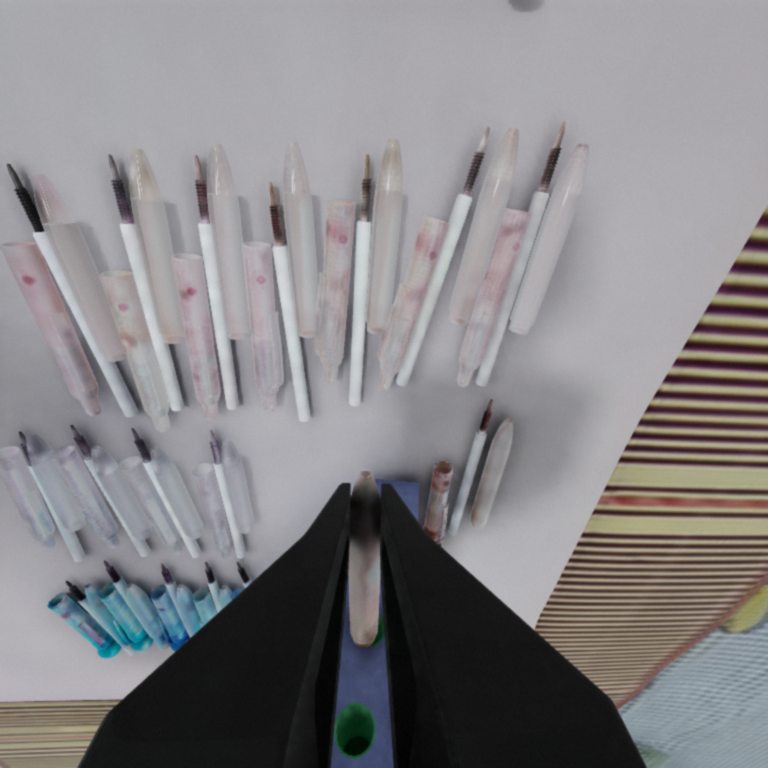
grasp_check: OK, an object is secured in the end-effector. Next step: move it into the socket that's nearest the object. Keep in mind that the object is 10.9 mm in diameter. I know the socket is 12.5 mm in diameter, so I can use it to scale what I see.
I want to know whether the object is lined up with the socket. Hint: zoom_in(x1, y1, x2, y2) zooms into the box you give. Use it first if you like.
zoom_in(290, 550, 410, 670)
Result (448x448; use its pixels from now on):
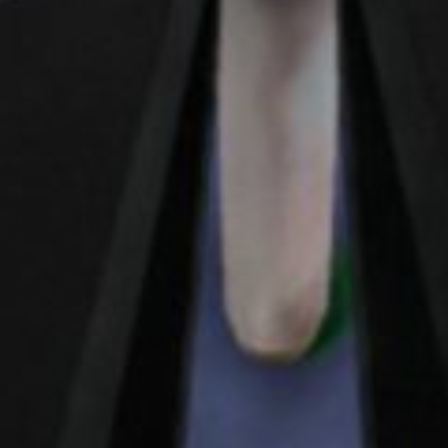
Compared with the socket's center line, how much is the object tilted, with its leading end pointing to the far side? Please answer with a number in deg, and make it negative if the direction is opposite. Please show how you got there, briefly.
If it were straight, the object would be seen about 24° from end-on
It's seen about 26° from end-on
Its tail end leans 26 - 24 = 2° to the far side, so its leading end points to the near side
Answer: -2
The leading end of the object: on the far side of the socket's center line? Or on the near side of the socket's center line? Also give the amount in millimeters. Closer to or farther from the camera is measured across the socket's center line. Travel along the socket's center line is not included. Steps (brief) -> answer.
Leading end at (276, 316), socket at (294, 291)
Gap along the axis ≈ 1.8 mm
Pushed straight in, it lands at (276, 324)
Its miss has a component of 31.1 px to the near side
Scale that way ≈ 10.2 px/mm
Offset = 31.1 / 10.2 = 3.0 mm
Answer: Near side, 3.0 mm
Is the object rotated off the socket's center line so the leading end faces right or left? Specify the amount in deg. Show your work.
Leading end at (276, 316)
50 mm back along its center line: (278, 19)
If it were straight, that would be at (264, 36)
The difference has a component of 15.1 px right
At about 11.34 px/mm, that's 15.1 / 11.34 = 1.3 mm
Its tail end leans asin(1.3 / 50) = 1° that way, so its leading end points left
Answer: Left, 1°
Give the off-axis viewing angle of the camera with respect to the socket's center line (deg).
24°
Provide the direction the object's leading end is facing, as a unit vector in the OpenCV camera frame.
[-0.03, 0.87, 0.49]
